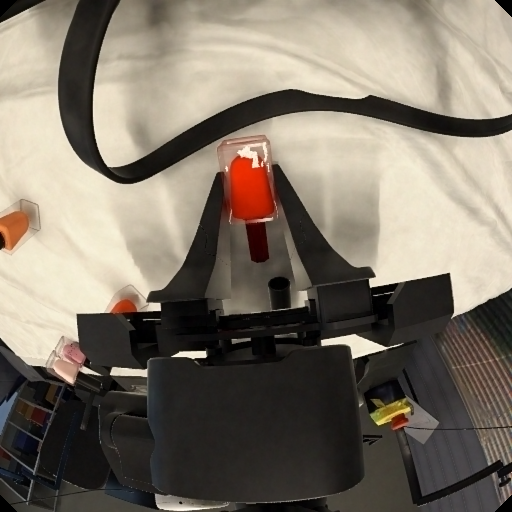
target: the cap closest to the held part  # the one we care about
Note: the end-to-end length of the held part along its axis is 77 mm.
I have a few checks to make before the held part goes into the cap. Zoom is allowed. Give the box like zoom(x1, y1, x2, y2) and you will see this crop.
zoom(180, 180, 320, 320)
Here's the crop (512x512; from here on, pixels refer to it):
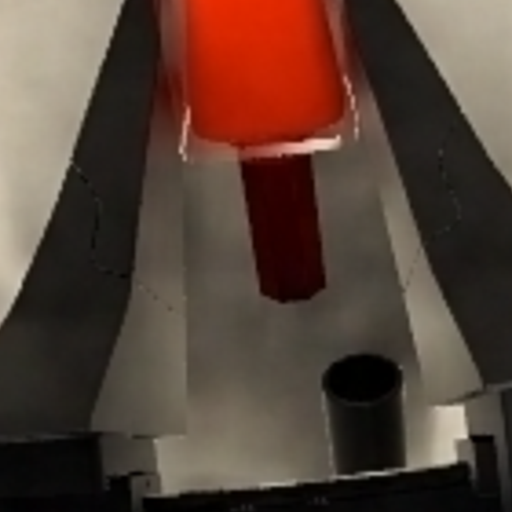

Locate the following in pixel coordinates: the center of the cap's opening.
(362, 378)

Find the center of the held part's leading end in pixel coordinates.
(292, 282)

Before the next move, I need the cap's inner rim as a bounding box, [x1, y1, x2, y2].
[327, 356, 397, 401]

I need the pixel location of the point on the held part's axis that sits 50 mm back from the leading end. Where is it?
(255, 18)

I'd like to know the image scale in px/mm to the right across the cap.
4.9

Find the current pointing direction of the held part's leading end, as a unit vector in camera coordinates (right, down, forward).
[0.12, 0.82, 0.56]

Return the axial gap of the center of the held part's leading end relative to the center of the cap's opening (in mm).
27 mm

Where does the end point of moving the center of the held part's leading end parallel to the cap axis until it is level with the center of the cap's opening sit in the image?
(309, 393)

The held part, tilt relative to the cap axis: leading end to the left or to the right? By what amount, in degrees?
0 deg

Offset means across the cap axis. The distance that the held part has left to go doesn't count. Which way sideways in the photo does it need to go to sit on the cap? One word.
right

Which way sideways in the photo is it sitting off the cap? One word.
left
